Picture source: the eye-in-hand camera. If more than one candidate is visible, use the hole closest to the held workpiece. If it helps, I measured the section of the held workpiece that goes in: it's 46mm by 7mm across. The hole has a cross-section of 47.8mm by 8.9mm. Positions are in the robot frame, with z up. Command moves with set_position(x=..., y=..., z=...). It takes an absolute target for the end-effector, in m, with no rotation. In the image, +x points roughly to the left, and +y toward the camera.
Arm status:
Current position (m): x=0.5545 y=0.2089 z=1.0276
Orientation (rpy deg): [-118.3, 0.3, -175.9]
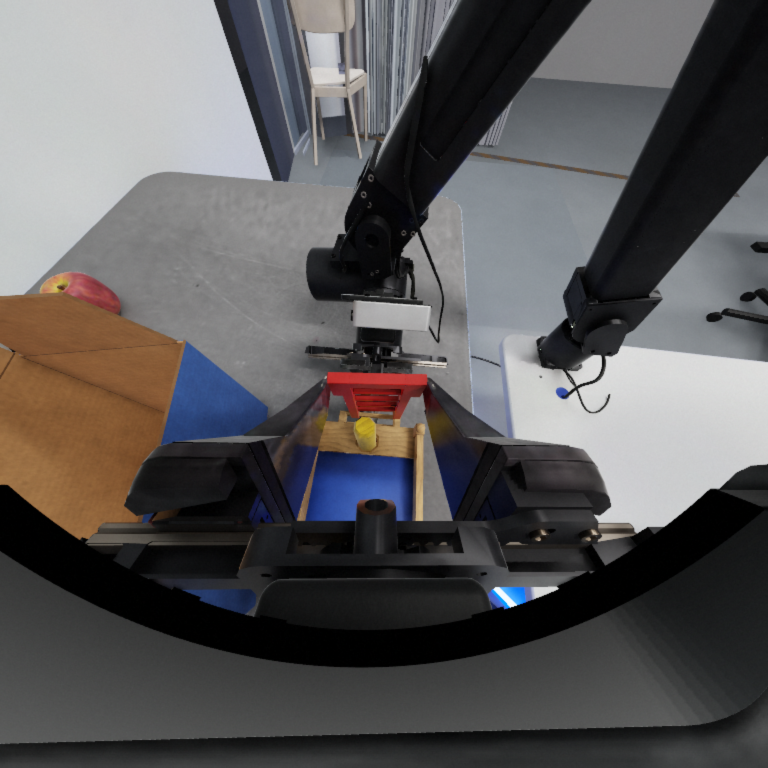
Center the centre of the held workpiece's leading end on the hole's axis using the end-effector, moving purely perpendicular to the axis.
set_position(x=0.5609, y=0.2104, z=1.0276)
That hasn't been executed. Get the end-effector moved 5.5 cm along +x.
set_position(x=0.6095, y=0.2089, z=1.0276)
